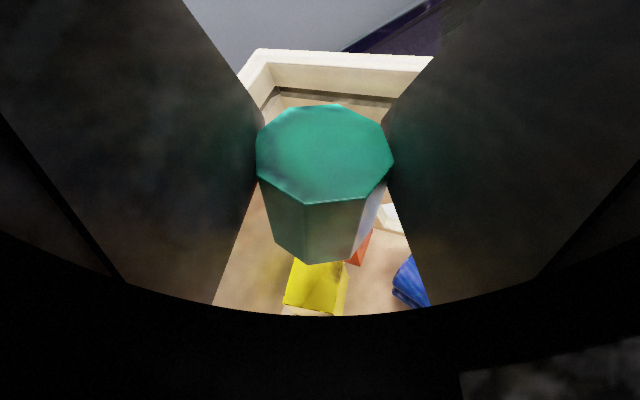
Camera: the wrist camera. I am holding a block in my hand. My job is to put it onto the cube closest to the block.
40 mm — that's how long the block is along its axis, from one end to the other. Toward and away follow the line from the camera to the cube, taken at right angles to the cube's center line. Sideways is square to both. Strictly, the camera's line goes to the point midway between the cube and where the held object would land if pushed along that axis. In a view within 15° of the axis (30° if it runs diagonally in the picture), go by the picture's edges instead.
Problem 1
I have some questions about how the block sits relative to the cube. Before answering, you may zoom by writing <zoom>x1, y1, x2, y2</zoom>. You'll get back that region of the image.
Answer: <zoom>200, 100, 500, 400</zoom>
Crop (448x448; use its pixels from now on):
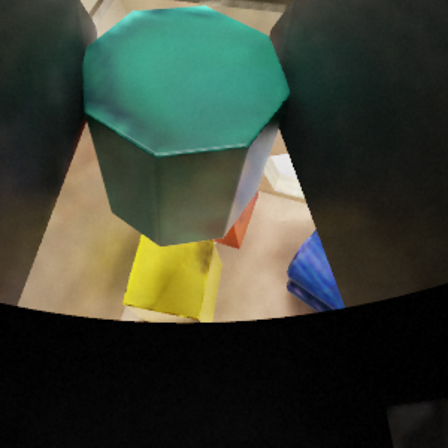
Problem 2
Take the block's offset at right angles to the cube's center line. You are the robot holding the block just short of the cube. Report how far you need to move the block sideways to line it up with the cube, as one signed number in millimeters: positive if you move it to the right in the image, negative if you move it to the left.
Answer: -17.5 mm
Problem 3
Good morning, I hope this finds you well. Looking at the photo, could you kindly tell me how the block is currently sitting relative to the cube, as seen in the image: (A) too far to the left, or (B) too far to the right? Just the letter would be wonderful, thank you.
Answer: B
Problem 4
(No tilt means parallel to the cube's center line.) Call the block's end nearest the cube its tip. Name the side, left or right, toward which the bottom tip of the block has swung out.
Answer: left
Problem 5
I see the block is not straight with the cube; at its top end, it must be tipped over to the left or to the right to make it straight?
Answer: It must be tipped to the left.
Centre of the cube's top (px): (168, 271)
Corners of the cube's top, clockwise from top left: (142, 229), (214, 239), (199, 320), (121, 304)
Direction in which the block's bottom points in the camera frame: [-0.02, 0.56, 0.83]
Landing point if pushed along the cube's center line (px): (211, 252)
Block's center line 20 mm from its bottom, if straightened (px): (162, 135)
